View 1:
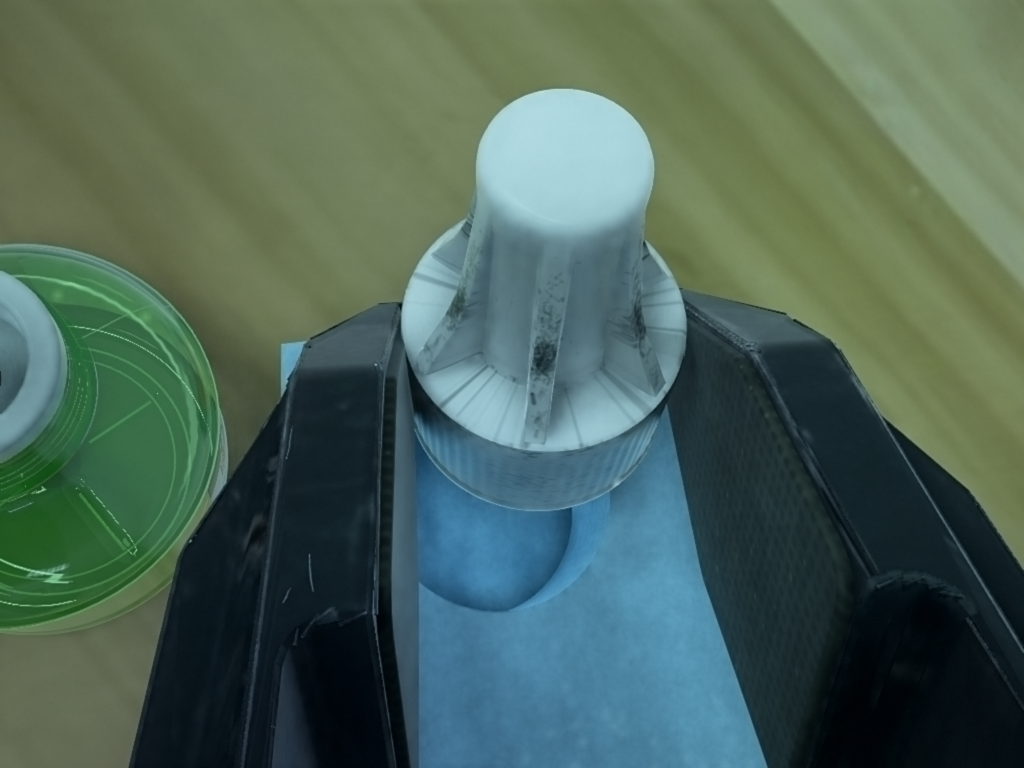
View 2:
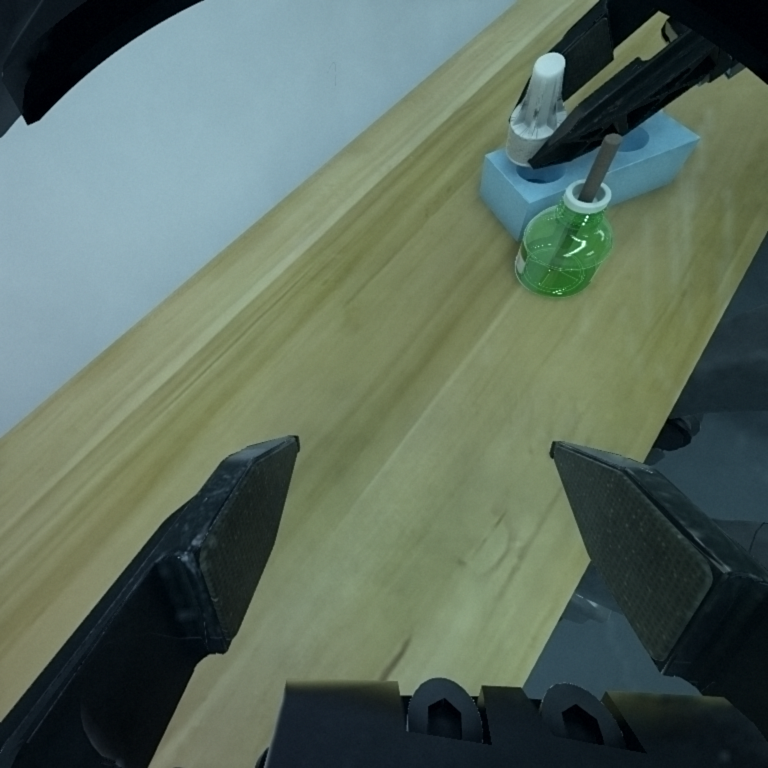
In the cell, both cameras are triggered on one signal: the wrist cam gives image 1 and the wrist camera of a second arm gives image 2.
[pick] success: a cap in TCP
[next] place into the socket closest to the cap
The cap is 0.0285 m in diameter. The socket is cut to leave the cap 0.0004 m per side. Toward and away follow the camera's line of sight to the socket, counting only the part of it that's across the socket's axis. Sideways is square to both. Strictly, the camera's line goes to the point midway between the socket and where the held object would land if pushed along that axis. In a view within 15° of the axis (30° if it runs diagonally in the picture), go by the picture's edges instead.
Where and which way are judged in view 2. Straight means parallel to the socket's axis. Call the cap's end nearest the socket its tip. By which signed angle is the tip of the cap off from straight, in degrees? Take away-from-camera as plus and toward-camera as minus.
+14°
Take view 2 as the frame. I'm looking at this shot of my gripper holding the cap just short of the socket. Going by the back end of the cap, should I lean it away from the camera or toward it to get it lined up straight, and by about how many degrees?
Away from the camera, 14°
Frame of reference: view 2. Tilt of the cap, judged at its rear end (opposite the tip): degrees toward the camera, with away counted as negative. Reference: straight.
14°
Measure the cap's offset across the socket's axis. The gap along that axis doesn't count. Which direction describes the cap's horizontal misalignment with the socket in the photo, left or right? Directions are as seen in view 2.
Left
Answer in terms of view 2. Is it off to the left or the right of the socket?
left
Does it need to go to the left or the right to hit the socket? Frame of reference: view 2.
right
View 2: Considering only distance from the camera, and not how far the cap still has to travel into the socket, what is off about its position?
It is too close to the camera
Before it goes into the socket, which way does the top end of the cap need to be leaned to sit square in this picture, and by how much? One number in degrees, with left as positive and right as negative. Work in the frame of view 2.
-2°
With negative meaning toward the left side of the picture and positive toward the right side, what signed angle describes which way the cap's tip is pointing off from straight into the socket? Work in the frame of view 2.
+2°
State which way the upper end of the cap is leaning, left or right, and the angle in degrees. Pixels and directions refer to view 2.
Left, 2 degrees
